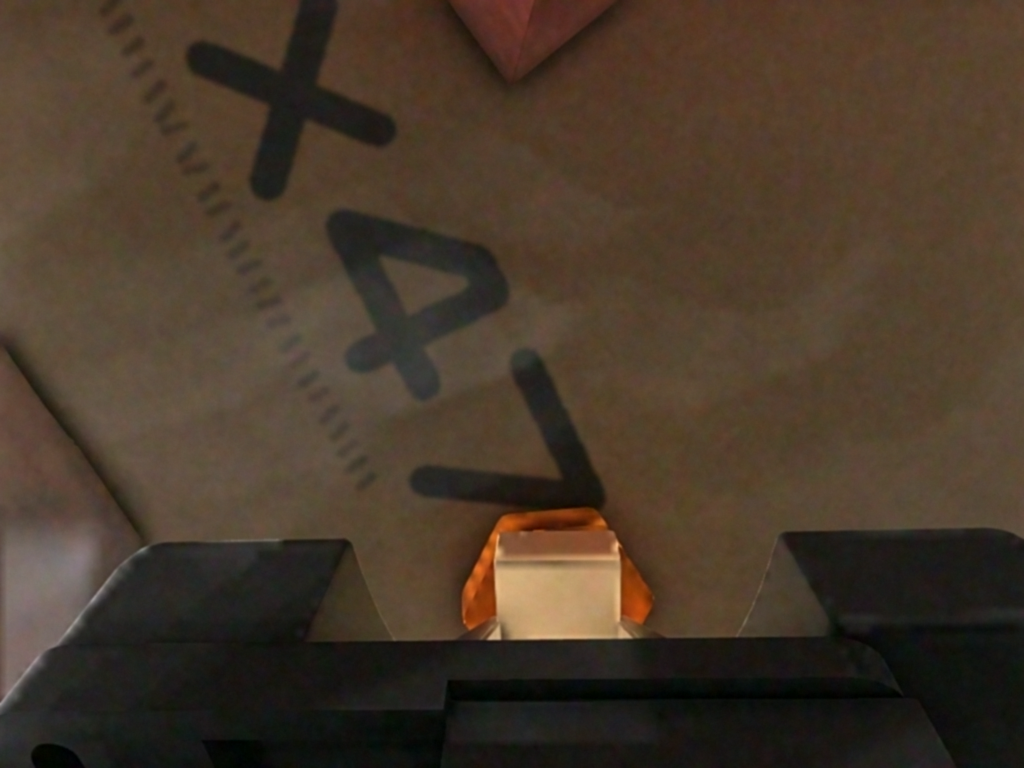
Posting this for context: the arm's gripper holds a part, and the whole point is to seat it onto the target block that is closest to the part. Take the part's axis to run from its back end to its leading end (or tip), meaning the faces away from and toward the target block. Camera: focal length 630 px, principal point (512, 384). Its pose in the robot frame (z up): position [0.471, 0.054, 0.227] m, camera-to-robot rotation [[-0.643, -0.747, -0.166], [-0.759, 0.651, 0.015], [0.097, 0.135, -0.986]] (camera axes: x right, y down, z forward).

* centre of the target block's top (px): (560, 610)

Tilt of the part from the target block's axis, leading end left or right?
right

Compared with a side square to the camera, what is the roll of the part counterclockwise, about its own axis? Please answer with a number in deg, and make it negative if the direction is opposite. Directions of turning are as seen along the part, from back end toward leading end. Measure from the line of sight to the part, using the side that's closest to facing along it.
-1

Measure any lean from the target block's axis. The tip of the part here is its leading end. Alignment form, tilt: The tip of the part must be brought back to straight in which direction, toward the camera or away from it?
The tip must be brought back 3° away from the camera.

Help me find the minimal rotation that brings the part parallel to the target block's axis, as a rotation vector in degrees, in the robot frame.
[10, -1, 0]

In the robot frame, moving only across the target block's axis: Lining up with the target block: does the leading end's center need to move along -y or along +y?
-y
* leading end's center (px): (558, 632)
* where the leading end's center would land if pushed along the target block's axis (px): (551, 610)
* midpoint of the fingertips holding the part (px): (553, 630)

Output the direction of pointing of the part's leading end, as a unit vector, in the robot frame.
[-0.02, -0.17, -0.98]
